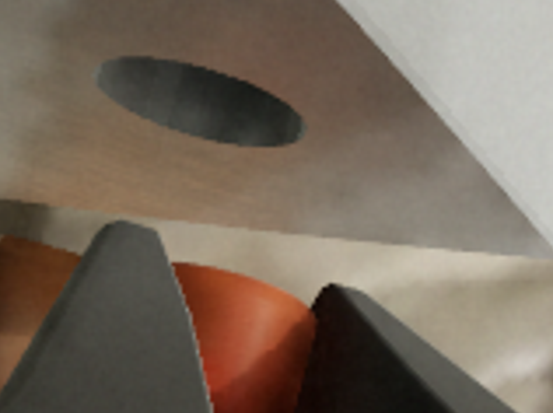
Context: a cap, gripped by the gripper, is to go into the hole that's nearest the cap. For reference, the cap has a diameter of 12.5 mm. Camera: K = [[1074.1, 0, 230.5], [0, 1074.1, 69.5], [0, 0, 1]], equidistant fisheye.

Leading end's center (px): (227, 290)
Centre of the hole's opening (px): (198, 105)
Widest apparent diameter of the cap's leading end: 192 px
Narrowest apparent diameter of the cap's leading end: 44 px
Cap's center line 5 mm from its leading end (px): (208, 362)
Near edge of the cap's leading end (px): (237, 268)
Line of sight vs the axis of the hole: 72°
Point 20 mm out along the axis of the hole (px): (116, 396)
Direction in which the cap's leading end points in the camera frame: [0.25, -0.87, 0.42]
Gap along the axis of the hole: 11.2 mm
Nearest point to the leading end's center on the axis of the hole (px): (153, 265)
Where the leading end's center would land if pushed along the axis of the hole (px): (268, 133)
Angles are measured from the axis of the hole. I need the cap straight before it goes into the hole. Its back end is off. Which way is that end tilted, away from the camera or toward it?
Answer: Toward the camera.
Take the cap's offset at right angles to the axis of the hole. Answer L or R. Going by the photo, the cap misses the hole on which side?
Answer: R
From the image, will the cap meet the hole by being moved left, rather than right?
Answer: Yes
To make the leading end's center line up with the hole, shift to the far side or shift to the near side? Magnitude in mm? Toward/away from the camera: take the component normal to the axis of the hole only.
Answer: 1.9 mm to the near side
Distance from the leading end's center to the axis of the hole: 5.4 mm
